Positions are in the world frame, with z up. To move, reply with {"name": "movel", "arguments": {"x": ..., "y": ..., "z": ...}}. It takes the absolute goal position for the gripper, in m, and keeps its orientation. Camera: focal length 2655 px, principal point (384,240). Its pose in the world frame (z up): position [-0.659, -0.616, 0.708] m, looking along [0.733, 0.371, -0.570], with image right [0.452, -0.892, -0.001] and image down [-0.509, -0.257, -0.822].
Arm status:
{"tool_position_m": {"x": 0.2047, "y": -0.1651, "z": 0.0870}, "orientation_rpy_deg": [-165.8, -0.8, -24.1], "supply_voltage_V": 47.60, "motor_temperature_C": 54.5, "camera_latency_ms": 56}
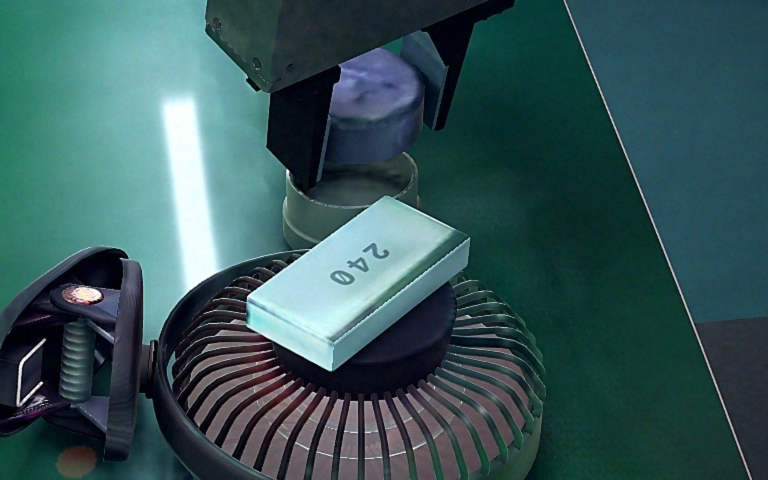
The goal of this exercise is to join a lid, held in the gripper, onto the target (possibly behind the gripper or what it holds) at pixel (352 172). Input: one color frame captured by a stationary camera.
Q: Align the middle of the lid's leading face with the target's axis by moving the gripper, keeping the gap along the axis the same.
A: {"name": "movel", "arguments": {"x": 0.2075, "y": -0.1638, "z": 0.0870}}
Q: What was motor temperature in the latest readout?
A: 54.5 C
